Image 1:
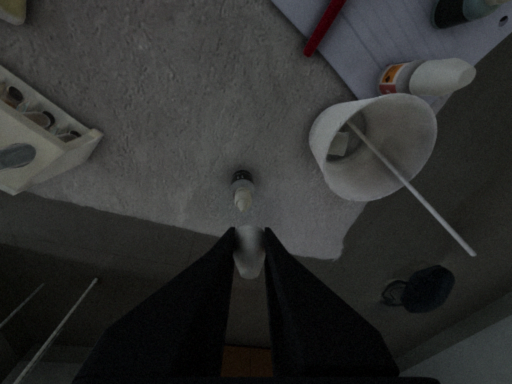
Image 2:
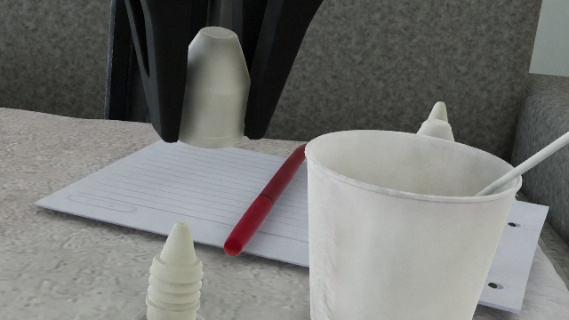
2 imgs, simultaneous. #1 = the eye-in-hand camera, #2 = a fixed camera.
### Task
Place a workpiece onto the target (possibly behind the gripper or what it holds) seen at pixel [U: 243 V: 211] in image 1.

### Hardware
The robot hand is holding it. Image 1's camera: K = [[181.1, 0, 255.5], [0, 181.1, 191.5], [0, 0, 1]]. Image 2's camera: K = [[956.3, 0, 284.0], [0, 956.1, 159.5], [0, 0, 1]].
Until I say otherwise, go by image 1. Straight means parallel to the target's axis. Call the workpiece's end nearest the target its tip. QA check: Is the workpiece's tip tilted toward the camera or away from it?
The tip is tilted 13.0° toward the camera.
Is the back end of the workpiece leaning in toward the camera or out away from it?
away
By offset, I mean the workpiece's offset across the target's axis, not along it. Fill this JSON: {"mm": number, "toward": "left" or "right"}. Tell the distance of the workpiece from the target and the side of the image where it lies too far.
{"mm": 3.7, "toward": "right"}
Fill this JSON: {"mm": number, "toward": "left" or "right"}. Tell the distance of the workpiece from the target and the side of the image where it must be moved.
{"mm": 3.7, "toward": "left"}
